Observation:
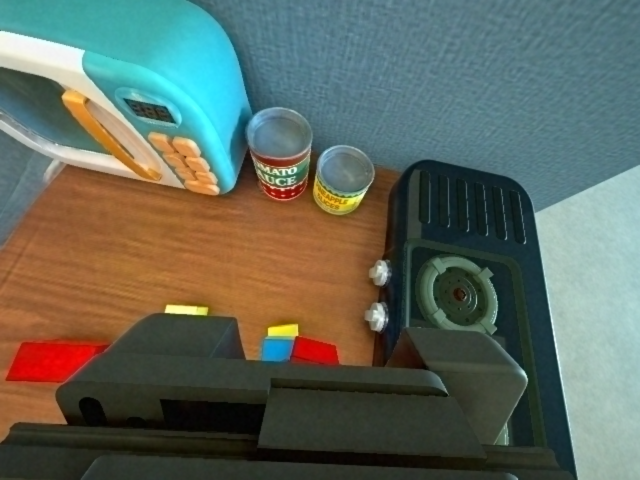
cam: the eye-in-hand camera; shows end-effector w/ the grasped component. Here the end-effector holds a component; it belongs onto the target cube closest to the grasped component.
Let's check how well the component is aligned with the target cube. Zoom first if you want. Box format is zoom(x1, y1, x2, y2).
zoom(230, 290, 380, 440)
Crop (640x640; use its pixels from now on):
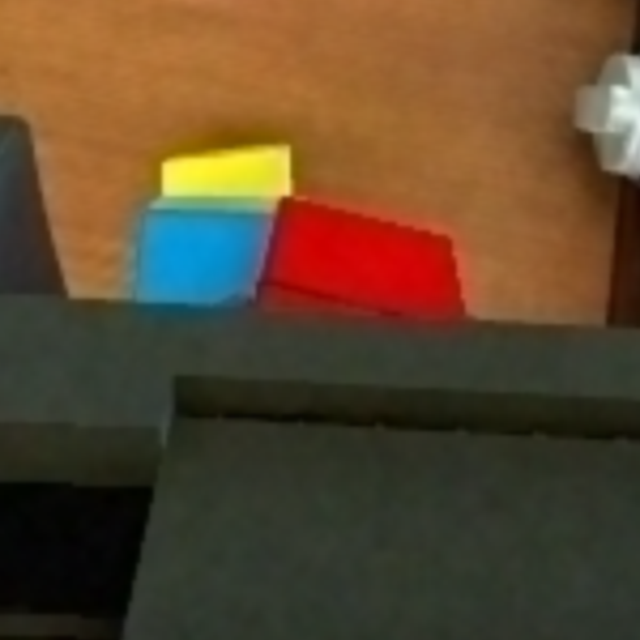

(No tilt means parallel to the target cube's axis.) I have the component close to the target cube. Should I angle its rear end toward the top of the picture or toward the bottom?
Top

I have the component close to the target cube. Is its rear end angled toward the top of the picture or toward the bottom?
Bottom

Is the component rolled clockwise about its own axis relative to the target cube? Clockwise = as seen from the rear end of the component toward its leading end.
yes

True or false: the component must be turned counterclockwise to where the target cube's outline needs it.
True

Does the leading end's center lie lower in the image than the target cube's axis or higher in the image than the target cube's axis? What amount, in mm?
0.4 mm higher

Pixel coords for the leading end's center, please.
(344, 307)

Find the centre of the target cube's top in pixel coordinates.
(220, 306)

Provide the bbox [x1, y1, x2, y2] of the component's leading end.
[231, 191, 455, 422]

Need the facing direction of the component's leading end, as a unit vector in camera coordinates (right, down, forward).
[-0.03, 0.05, 1.00]

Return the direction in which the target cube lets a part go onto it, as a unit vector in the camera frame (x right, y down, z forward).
[-0.11, 0.31, 0.94]

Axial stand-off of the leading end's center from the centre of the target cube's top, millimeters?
Hard to tell when looking along the axis: probably 0 to 13 mm. A look from the side would settle it.

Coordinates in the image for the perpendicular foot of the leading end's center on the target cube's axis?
(219, 312)

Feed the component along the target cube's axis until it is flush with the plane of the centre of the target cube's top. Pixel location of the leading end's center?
(342, 301)
